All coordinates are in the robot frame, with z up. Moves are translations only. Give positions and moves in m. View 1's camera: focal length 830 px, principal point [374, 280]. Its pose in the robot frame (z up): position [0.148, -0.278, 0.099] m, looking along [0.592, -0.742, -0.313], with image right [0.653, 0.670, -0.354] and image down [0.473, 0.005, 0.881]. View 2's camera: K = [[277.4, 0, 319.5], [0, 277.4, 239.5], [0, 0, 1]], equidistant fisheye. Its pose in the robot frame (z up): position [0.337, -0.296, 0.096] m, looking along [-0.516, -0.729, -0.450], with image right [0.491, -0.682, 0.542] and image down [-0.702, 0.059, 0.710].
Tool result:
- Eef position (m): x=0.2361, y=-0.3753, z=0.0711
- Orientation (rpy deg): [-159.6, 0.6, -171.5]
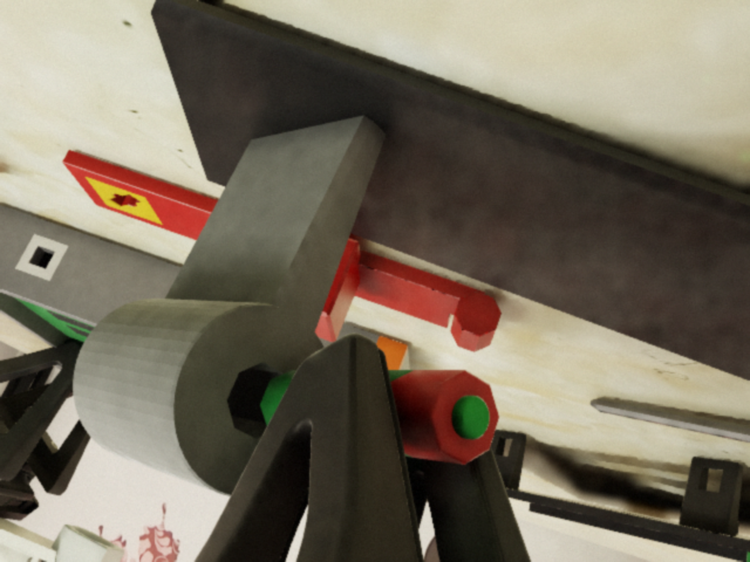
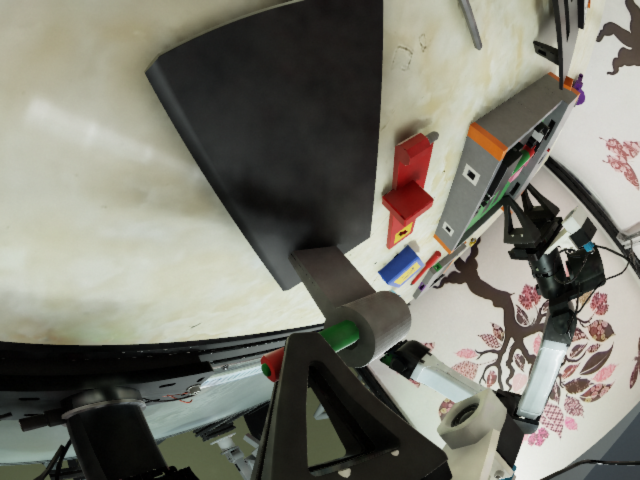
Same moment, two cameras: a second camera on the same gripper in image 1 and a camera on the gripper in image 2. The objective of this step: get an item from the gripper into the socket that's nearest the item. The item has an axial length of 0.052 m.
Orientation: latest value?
[-159.6, 0.6, -171.5]
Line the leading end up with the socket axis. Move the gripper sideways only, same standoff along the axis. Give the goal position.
x=0.2301, y=-0.3753, z=0.0728
